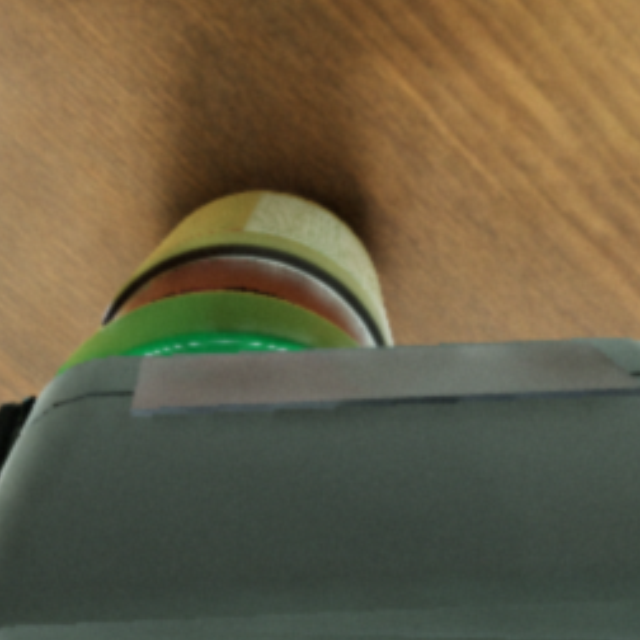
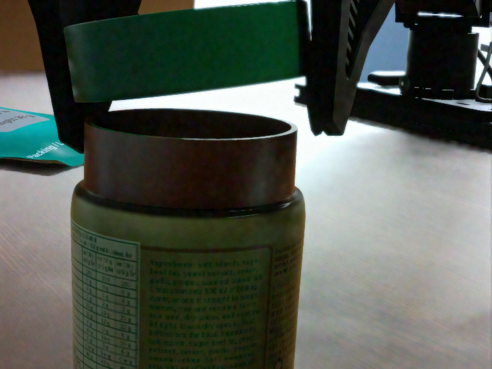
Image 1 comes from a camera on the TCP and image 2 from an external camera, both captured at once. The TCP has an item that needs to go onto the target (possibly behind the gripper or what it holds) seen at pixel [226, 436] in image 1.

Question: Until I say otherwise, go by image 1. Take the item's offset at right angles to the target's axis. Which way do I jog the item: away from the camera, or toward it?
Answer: toward
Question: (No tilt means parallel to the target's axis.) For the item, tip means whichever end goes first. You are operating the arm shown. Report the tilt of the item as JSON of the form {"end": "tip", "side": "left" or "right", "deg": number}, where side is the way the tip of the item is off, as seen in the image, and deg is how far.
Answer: {"end": "tip", "side": "left", "deg": 9}
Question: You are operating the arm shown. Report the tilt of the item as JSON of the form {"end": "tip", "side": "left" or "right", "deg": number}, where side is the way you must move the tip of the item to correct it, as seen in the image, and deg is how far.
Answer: {"end": "tip", "side": "right", "deg": 9}
